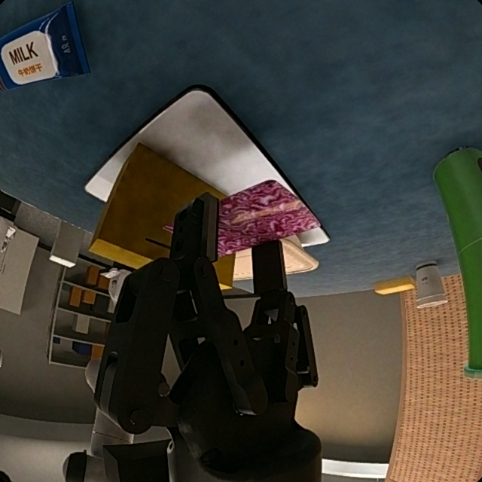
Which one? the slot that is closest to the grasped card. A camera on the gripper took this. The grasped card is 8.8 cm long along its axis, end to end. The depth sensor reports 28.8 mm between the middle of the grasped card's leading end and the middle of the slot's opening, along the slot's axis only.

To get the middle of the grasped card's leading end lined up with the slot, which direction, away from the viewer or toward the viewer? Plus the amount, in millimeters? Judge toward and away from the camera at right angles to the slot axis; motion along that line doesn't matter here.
2.9 mm away
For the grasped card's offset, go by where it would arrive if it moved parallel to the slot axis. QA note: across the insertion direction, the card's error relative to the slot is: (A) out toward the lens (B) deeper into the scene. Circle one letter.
A
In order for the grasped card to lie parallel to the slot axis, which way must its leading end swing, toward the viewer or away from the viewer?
away
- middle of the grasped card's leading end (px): [192, 243]
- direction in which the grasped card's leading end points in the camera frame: [-0.77, 0.24, 0.59]
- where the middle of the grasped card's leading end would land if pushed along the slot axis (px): [173, 251]
